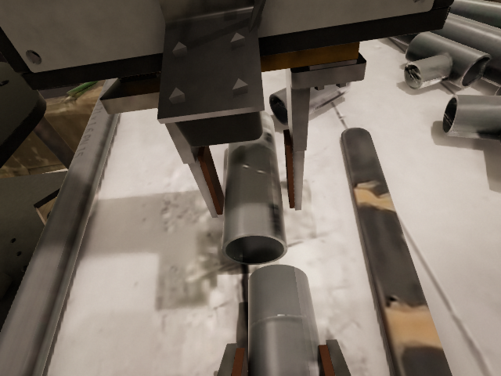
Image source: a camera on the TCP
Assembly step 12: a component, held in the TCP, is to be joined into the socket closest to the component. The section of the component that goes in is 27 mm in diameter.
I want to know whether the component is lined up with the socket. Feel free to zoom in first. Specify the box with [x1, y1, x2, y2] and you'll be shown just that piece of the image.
[150, 146, 380, 376]
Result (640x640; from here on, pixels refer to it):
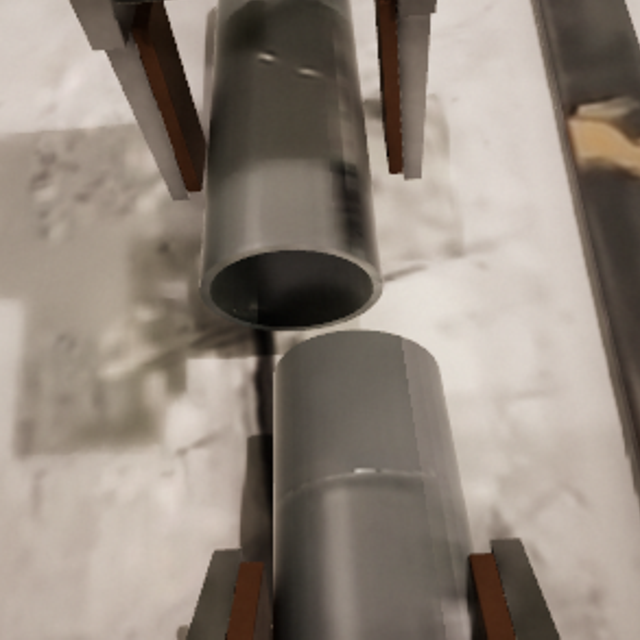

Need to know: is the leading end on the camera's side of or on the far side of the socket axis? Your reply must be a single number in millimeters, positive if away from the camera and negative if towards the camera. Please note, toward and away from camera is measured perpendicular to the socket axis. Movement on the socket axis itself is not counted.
-2

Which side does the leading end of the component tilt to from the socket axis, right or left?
right

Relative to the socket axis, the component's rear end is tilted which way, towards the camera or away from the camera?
towards

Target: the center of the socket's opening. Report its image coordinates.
(291, 289)

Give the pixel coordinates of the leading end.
(356, 378)

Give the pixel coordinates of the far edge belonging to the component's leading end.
(356, 422)

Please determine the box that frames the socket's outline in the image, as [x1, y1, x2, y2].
[210, 248, 373, 324]

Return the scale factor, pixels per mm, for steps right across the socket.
5.6

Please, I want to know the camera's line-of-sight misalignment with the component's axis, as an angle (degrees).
58

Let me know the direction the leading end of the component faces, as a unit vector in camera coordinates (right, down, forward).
[0.03, -0.63, 0.78]

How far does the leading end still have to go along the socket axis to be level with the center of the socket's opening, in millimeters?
18 mm

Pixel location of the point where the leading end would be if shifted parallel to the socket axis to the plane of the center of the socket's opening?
(348, 280)

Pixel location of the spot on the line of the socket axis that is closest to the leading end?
(293, 386)
